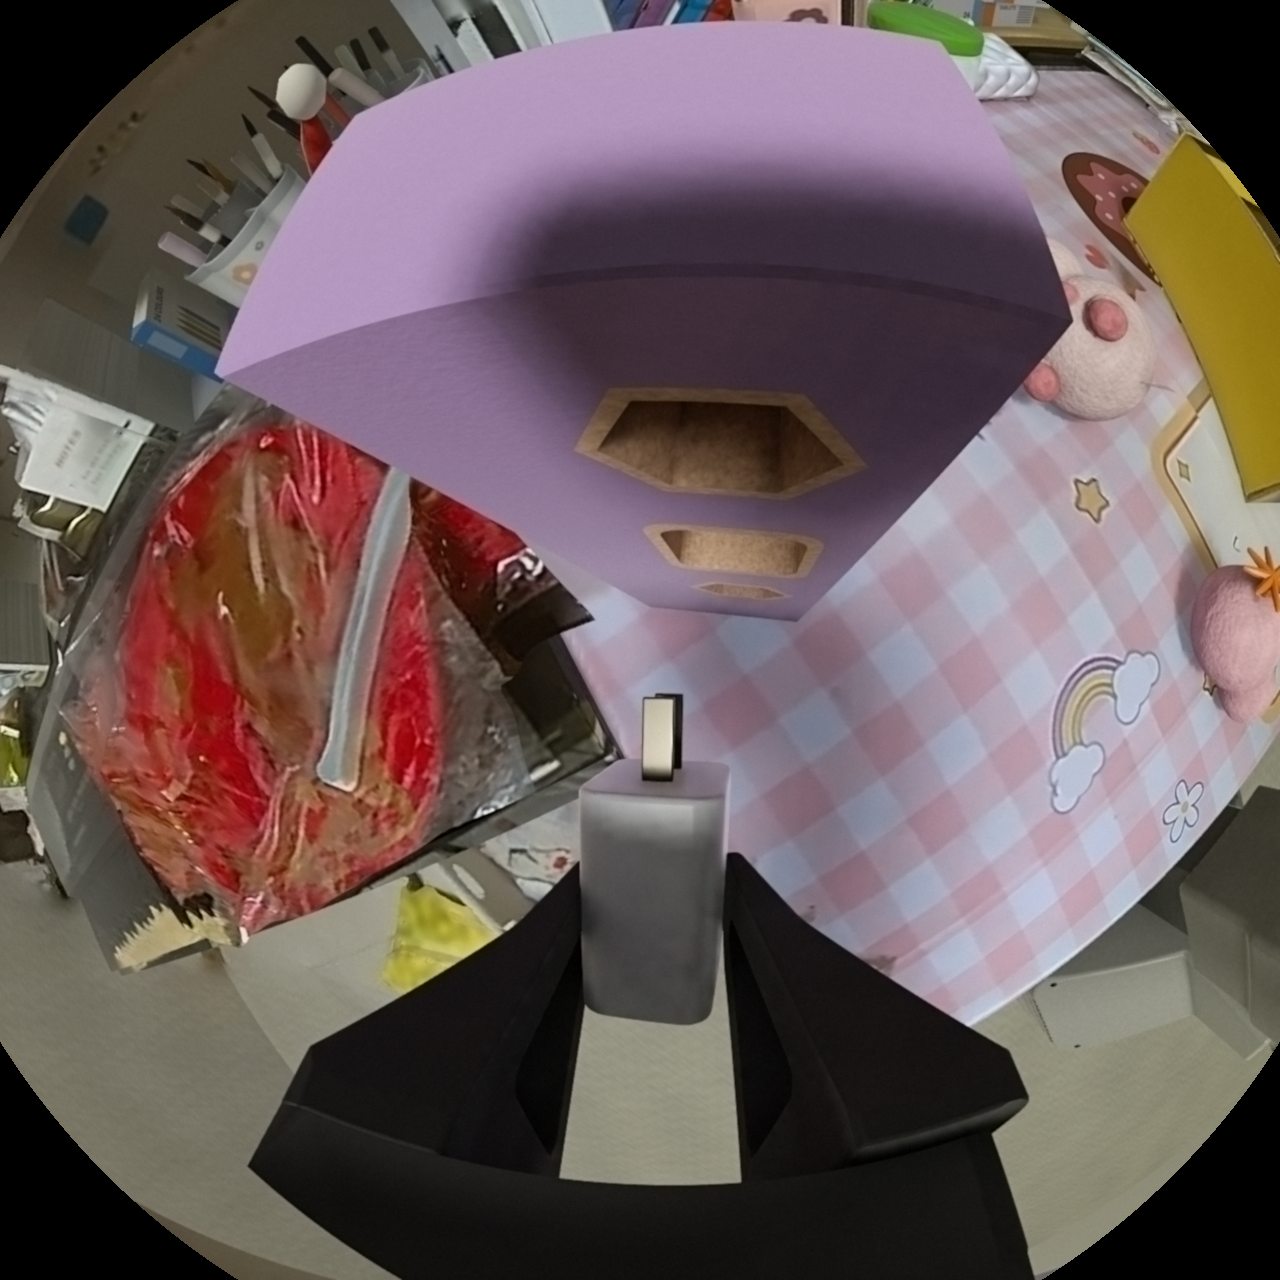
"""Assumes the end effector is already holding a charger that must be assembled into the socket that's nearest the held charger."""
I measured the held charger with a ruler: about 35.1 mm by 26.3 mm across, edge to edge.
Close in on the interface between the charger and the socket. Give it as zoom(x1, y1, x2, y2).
zoom(130, 210, 920, 1000)
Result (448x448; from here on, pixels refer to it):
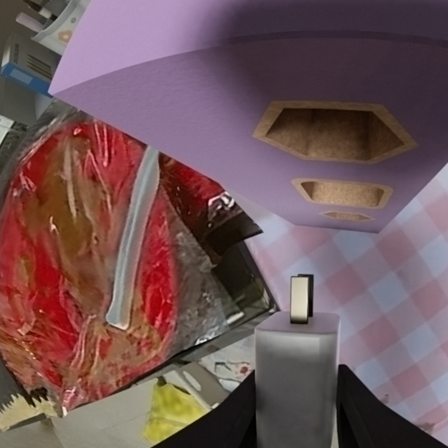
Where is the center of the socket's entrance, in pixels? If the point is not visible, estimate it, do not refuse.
[343, 195]
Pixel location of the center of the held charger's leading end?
[302, 275]
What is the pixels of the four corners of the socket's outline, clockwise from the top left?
[297, 180], [386, 187], [376, 207], [313, 201]
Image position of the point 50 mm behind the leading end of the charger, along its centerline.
[300, 405]
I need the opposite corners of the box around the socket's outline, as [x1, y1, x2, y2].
[297, 180, 386, 207]
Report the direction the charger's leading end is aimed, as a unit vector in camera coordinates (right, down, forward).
[0.01, -1.00, 0.05]
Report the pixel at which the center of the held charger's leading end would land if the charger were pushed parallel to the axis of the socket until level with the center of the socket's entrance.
[312, 190]
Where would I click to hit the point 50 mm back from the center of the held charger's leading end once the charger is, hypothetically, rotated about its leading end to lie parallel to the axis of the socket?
[286, 403]
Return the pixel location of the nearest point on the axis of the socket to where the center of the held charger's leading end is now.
[334, 277]
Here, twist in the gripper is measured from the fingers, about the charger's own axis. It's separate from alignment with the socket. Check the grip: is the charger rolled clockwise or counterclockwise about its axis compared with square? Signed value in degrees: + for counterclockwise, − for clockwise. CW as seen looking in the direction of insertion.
9
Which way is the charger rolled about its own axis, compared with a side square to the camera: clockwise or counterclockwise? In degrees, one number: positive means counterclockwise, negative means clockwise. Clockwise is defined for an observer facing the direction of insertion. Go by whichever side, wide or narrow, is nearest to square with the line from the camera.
9
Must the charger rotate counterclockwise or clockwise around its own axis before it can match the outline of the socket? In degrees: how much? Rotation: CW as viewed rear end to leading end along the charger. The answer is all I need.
0 degrees
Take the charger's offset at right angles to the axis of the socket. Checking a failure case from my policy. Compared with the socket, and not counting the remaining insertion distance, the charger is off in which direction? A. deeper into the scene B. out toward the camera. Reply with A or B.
B
